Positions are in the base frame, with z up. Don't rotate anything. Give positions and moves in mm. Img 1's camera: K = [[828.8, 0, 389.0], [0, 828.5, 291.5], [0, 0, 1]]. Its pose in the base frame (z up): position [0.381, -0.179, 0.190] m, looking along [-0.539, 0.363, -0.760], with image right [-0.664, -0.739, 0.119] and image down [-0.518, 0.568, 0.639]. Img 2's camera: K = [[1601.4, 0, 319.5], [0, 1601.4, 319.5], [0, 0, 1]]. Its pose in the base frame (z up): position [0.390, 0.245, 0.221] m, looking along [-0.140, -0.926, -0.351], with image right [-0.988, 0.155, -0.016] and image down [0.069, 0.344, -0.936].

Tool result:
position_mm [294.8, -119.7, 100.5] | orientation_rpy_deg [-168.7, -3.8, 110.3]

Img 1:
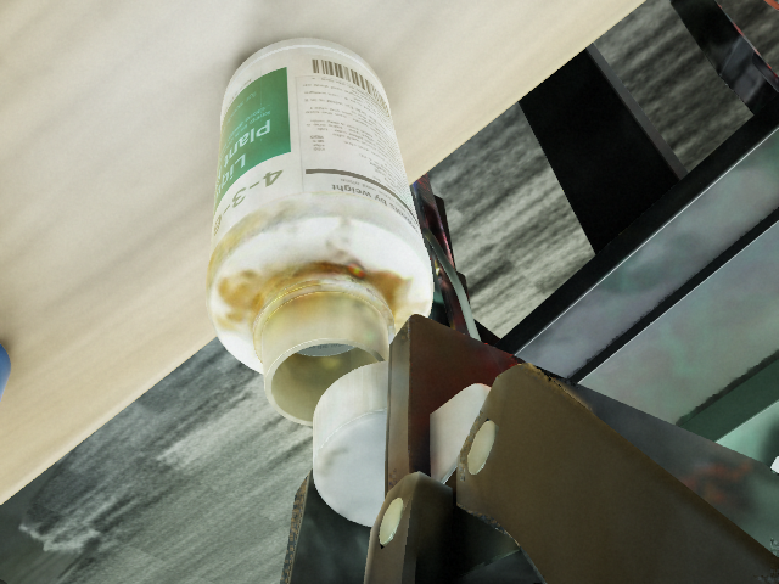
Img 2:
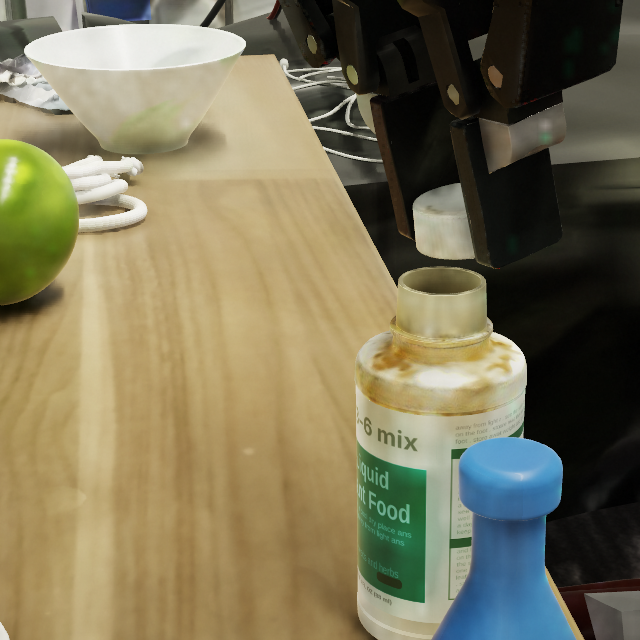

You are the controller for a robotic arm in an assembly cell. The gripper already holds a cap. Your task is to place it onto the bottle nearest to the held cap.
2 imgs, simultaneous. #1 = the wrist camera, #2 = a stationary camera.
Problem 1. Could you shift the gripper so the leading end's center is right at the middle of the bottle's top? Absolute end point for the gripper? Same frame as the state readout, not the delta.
[303.5, -113.5, 93.1]
